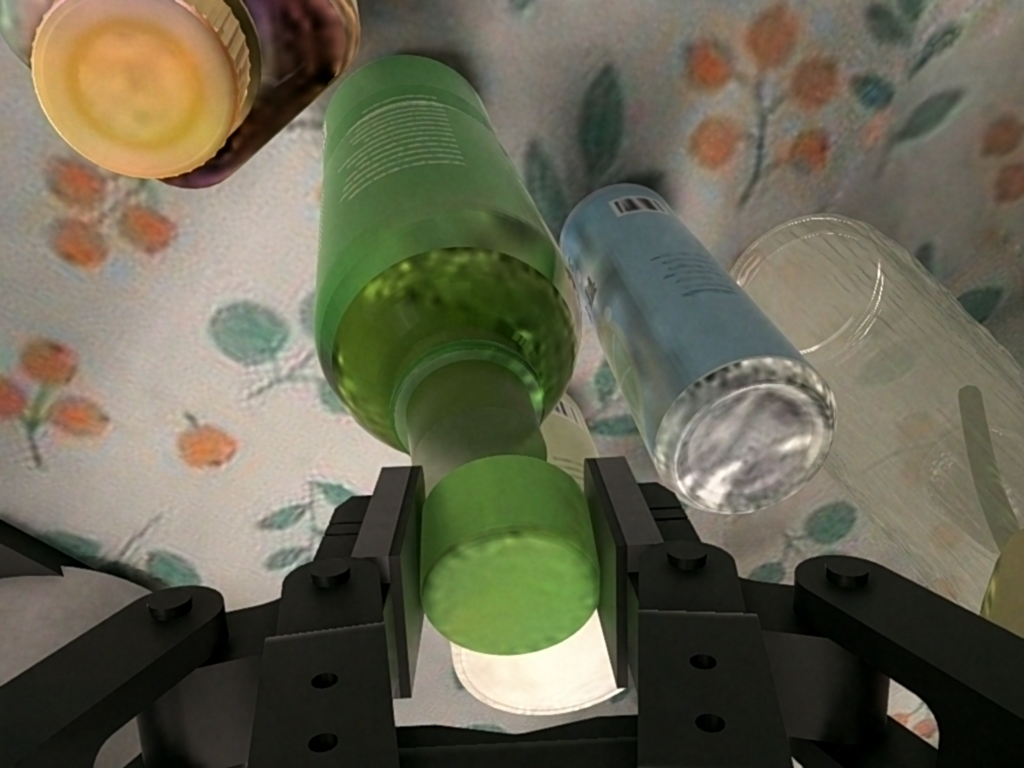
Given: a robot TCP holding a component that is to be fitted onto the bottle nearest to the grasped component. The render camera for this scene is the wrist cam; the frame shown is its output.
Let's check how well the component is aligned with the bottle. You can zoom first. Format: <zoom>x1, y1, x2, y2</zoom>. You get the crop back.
<zoom>330, 340, 720, 730</zoom>
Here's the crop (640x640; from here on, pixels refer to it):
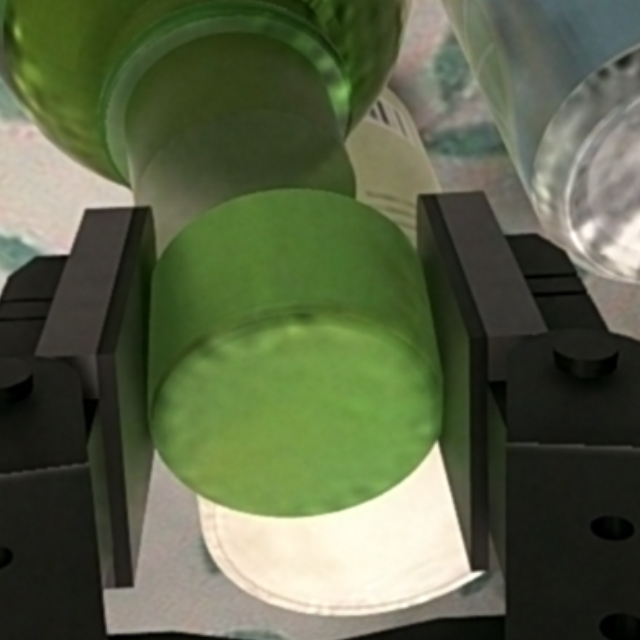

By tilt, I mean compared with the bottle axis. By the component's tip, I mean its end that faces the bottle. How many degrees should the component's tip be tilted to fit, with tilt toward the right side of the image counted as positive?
-6°

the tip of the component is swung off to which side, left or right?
right

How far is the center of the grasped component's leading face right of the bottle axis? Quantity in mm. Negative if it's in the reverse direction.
+2.0

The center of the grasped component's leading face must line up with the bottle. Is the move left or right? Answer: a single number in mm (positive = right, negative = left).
-2.0

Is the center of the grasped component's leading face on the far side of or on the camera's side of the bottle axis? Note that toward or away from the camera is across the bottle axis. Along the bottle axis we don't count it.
Camera's side

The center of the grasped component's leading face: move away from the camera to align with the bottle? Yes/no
Yes

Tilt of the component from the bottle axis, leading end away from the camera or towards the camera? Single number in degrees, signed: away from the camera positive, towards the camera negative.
0
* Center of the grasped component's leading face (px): (287, 296)
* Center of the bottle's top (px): (246, 202)
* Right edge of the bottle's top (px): (356, 177)
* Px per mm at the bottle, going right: 8.6
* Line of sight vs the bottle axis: 38°
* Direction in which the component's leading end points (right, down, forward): [-0.07, -0.55, 0.83]
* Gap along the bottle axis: 19.1 mm
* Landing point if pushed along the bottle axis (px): (261, 188)
